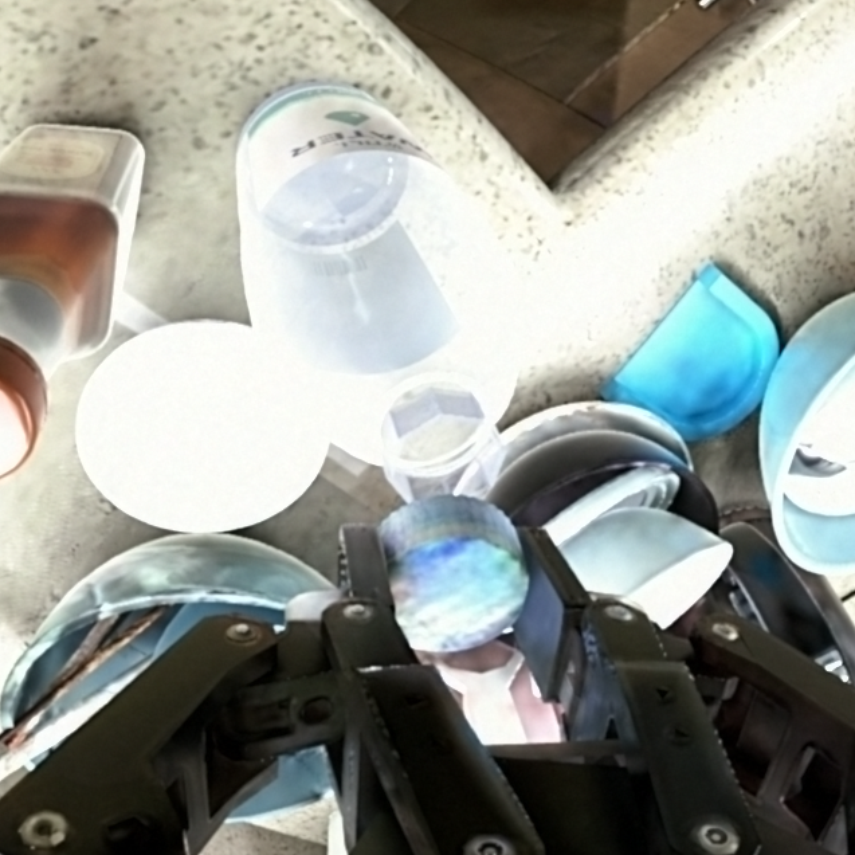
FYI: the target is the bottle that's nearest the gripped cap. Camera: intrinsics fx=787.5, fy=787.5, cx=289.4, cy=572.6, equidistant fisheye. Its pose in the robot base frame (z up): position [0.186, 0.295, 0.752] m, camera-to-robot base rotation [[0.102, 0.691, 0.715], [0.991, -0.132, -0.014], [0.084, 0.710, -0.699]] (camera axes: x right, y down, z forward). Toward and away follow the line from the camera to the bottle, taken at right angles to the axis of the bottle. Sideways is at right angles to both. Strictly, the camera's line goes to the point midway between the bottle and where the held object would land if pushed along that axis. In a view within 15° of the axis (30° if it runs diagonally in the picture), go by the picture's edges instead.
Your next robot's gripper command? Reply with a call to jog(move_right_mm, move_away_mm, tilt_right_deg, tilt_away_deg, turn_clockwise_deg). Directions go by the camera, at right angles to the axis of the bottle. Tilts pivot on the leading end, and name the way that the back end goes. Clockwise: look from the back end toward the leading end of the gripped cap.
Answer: jog(7.4, -9.6, 4, 6, 0)
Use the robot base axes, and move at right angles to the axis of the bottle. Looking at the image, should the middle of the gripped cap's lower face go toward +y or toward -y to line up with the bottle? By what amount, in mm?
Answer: 4.5 mm +y
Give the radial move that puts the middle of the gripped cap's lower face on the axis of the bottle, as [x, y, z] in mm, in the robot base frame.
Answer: [-11.2, 4.5, 0.0]
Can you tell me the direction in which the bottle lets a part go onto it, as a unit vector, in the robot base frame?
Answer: [0.00, 0.00, -1.00]
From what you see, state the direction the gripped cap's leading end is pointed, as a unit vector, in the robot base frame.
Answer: [0.08, 0.09, -0.99]
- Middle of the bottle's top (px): (447, 463)
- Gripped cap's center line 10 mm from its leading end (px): (449, 585)
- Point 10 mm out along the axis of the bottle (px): (458, 492)
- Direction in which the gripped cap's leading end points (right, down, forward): [0.01, -0.66, 0.75]
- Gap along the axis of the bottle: 16.7 mm
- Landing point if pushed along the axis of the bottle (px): (427, 504)
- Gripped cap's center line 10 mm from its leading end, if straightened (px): (453, 588)
